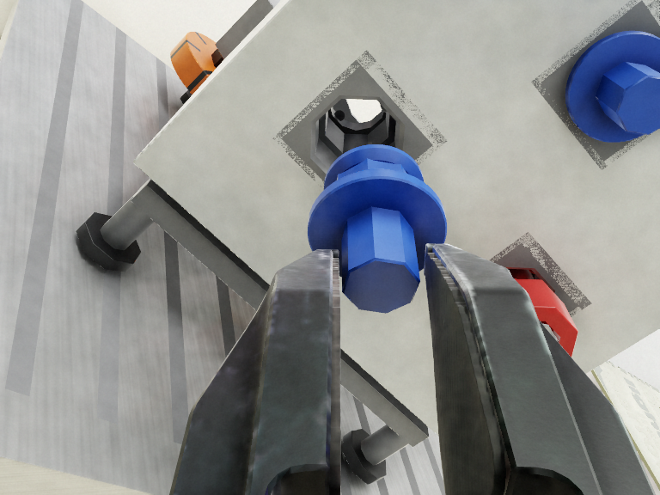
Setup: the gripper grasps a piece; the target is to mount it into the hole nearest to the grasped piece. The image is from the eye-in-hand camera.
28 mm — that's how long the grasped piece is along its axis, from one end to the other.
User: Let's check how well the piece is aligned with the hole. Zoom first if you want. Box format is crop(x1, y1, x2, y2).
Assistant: crop(130, 0, 480, 350)
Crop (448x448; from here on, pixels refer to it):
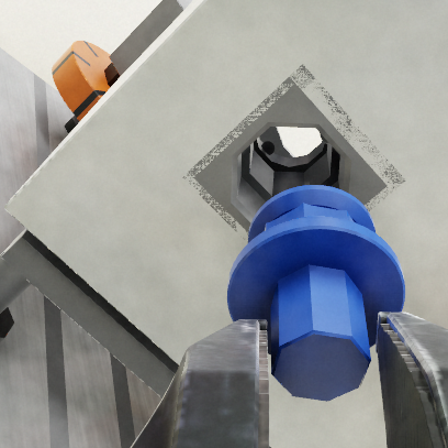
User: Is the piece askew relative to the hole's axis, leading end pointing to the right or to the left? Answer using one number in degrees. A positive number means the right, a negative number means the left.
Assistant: -1
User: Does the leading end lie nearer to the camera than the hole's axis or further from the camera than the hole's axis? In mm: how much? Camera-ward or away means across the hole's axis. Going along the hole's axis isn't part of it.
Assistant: 2.0 mm nearer
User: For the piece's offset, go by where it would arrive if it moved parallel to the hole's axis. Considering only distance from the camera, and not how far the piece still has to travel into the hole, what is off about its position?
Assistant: It is too close to the camera
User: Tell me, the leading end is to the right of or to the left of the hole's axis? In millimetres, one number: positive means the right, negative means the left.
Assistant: 2.9
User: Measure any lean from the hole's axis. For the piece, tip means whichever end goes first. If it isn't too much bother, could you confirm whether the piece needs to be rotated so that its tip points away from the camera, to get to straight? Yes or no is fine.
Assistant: Yes
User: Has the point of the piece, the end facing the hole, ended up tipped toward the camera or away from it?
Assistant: Toward the camera
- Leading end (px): [310, 231]
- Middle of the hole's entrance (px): [291, 181]
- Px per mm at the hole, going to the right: 5.7
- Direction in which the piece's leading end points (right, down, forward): [0.01, -0.65, 0.76]
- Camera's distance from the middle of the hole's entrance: 14.7 cm
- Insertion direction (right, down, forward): [0.04, -0.46, 0.89]
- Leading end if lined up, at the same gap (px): [290, 245]
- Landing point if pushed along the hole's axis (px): [307, 169]
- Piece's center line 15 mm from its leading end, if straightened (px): [313, 275]
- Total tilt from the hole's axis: 13°
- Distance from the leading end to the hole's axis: 3.6 mm
